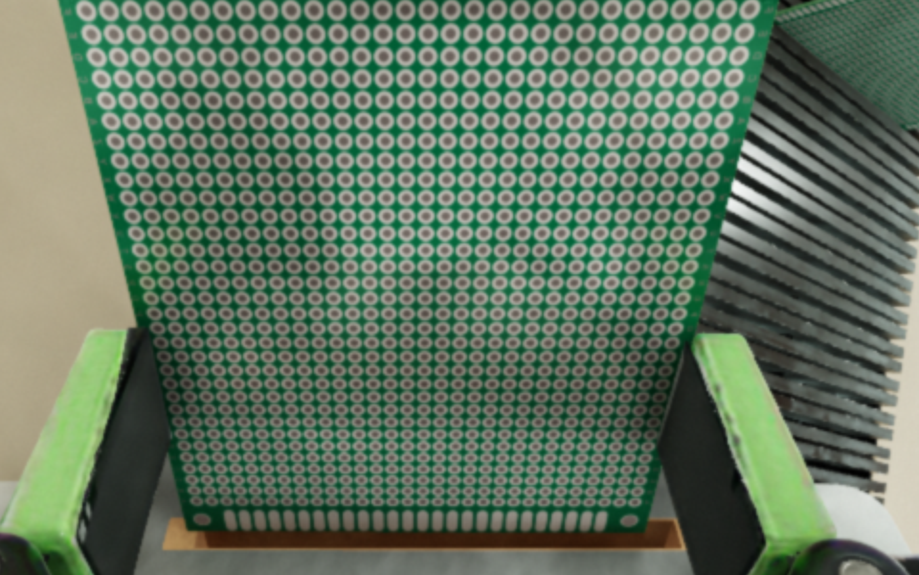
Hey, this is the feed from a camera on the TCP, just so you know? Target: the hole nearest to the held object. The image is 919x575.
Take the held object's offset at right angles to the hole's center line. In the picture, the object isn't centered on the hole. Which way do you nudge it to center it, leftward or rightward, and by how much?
Rightward, 4 mm
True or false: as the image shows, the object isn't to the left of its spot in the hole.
False
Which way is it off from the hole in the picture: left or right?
Left
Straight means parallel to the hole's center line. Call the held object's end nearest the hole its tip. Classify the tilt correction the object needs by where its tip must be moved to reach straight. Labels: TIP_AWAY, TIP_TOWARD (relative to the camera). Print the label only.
TIP_AWAY
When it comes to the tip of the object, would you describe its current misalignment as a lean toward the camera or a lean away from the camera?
Toward
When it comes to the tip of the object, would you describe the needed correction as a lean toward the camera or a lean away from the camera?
Away
